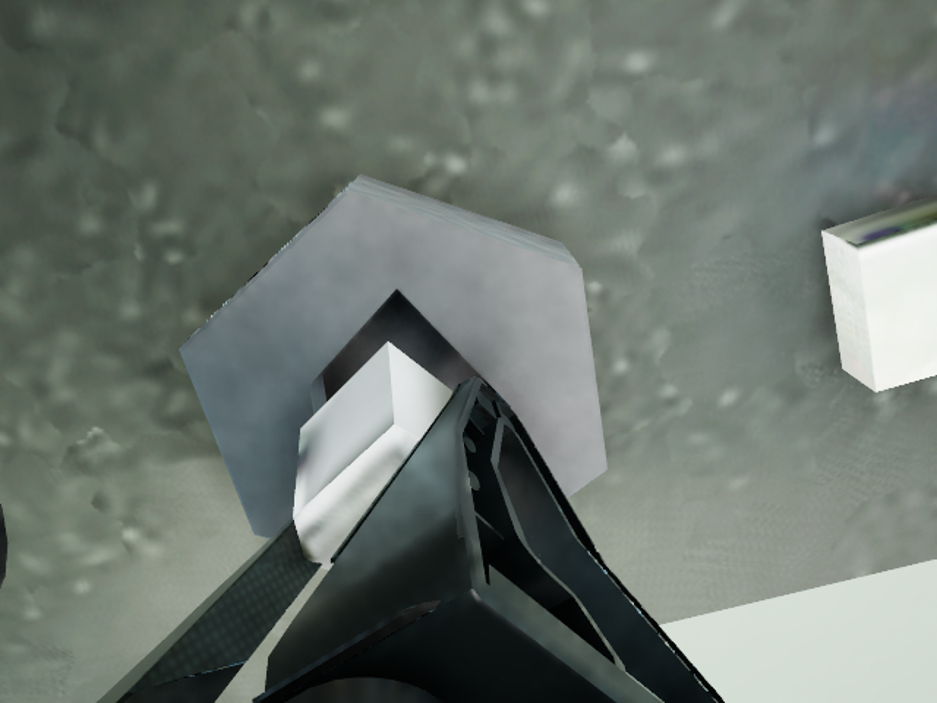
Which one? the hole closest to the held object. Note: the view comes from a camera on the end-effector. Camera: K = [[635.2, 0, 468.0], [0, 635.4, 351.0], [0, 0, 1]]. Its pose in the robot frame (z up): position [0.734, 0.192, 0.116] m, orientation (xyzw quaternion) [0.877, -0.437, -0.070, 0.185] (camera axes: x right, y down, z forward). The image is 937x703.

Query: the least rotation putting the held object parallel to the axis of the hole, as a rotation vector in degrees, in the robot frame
[-15, 9, 0]
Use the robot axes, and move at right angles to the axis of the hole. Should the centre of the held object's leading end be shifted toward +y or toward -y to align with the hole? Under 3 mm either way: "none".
none
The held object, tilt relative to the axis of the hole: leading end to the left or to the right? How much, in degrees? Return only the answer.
left, 8°
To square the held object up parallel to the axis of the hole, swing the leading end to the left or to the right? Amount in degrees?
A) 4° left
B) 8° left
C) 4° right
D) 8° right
D
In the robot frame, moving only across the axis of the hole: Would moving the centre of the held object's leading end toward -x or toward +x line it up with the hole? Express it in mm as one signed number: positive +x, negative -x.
+0.2
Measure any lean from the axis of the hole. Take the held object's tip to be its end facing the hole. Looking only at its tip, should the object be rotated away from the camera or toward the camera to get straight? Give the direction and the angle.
Away from the camera, 15°
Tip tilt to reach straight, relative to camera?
15° away from the camera.
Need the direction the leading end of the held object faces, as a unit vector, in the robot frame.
[0.15, 0.25, -0.95]
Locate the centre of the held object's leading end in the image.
(399, 444)
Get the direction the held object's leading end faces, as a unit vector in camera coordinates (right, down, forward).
[-0.15, -0.62, 0.77]
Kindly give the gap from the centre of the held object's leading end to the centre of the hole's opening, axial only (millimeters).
12.6 mm
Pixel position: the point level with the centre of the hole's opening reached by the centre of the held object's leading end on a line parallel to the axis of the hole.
(403, 413)
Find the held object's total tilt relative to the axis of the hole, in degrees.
17°
